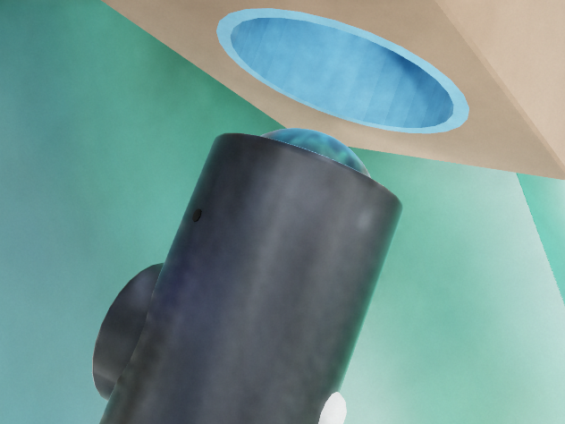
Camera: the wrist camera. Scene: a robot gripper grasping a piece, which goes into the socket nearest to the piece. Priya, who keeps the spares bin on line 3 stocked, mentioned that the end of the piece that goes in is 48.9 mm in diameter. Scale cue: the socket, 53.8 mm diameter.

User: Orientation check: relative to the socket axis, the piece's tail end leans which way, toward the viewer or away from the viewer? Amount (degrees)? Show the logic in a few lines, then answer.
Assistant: If it were straight, the piece would be seen about 76° from end-on
It's seen about 74° from end-on
Its tail end leans 76 - 74 = 2° toward the viewer, so its leading end points away from the viewer
Answer: 2° toward

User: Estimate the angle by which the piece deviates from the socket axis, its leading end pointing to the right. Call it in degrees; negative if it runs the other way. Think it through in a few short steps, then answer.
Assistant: Leading end at (322, 136)
50 mm back along its center line: (250, 328)
If it were straight, that would be at (252, 328)
The difference has a component of 2.2 px to the left
At about 4.2 px/mm, that's 2.2 / 4.2 = 0.5 mm
Its tail end leans asin(0.5 / 50) = 1° that way, so its leading end points to the right
Answer: 1

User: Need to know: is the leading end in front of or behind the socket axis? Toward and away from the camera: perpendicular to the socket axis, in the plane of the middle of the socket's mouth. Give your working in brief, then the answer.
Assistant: Leading end at (322, 136), socket at (339, 79)
Gap along the axis ≈ 11.4 mm
Pushed straight in, it lands at (338, 94)
Its miss has a component of 14.7 px away from the viewer
Scale that way ≈ 1.34 px/mm
Offset = 14.7 / 1.34 = 11.0 mm
Answer: behind

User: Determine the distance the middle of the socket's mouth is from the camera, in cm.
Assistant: 15.2 cm

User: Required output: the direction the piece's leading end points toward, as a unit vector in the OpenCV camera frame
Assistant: [0.35, -0.93, 0.13]

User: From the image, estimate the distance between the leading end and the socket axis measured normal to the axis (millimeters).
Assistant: 11.1
